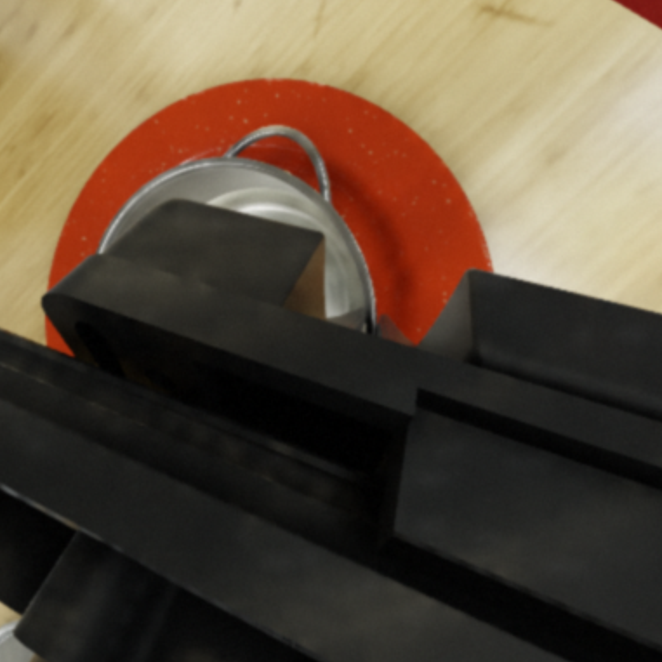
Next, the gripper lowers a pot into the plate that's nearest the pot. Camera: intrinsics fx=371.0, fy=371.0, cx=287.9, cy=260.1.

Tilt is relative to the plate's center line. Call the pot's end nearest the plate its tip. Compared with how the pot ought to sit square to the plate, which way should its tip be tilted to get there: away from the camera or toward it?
Away from the camera
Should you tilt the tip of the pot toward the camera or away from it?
away
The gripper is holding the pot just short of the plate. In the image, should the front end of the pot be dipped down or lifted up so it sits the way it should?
down
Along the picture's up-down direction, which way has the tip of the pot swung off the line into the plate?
Upward
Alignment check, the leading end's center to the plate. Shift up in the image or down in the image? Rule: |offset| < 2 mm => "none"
none
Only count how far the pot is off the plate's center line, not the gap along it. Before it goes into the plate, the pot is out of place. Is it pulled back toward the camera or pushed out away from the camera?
Pulled back
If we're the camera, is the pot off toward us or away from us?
toward us
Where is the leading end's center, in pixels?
(263, 302)
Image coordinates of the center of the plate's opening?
(236, 304)
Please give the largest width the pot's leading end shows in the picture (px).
194 px
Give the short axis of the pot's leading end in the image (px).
180 px
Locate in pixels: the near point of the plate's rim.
(486, 305)
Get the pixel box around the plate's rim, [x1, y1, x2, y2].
[53, 88, 484, 552]
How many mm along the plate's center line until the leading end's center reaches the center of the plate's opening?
5.0 mm
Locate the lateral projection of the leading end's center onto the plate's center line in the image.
(232, 304)
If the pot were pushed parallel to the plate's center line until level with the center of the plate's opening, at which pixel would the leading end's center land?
(266, 302)
